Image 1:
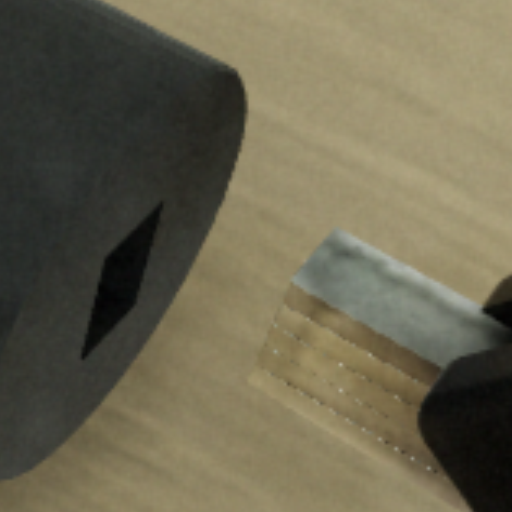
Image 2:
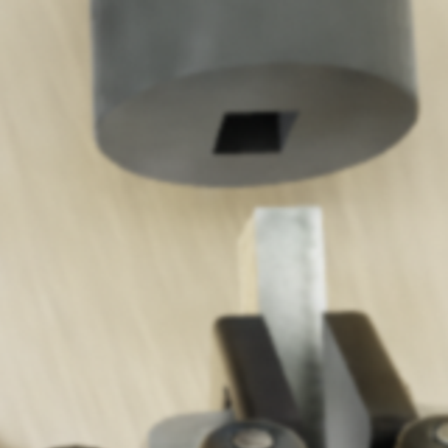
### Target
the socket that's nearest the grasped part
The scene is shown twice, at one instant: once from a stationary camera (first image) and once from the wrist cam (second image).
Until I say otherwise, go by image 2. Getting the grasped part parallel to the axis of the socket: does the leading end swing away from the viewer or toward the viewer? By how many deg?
0.2 degrees toward
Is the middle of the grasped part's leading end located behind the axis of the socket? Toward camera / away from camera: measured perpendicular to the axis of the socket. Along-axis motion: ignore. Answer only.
No
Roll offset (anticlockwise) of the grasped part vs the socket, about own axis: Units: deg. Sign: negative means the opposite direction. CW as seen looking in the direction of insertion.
-1.3
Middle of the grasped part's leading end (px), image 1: [288, 304]
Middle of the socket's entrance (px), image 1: [121, 282]
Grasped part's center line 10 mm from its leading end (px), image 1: [377, 355]
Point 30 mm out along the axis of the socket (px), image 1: [366, 429]
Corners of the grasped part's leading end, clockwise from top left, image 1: [332, 224], [289, 329], [245, 381], [287, 276]
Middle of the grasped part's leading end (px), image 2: [277, 221]
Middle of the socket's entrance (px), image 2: [254, 133]
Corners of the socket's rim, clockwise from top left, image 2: [224, 112], [299, 110], [280, 153], [211, 154]
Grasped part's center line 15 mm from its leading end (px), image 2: [282, 317]
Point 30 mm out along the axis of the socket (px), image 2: [262, 314]
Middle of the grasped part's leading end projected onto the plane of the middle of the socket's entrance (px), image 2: [272, 112]
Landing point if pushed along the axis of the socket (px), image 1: [143, 221]
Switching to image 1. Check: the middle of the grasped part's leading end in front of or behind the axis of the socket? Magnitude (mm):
5 mm in front
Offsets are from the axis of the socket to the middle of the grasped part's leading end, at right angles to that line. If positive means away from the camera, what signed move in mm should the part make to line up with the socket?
+5 mm
